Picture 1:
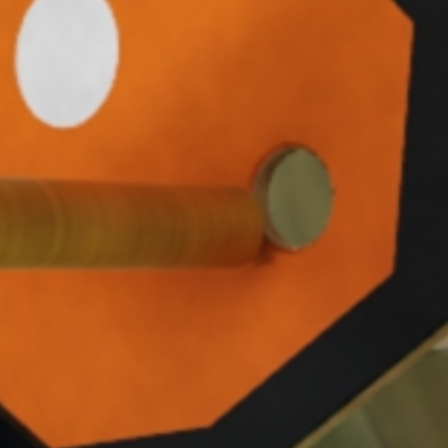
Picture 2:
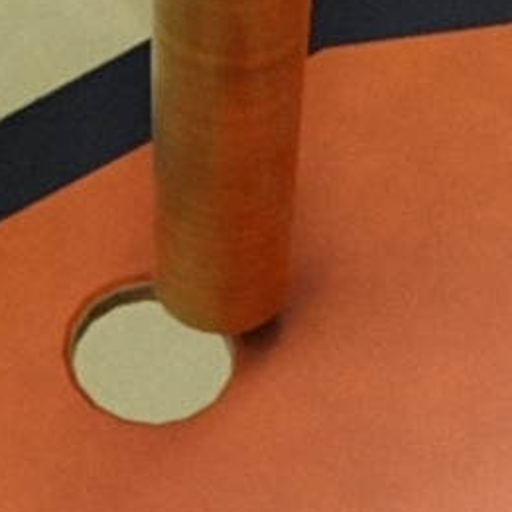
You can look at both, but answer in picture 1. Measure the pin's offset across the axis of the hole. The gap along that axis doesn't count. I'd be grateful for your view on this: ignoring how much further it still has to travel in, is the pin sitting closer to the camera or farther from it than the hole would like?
farther
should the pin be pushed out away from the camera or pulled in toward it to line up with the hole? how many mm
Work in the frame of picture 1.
pulled in toward the camera, 3.8 mm
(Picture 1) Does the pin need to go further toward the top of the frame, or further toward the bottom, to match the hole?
Further toward the top
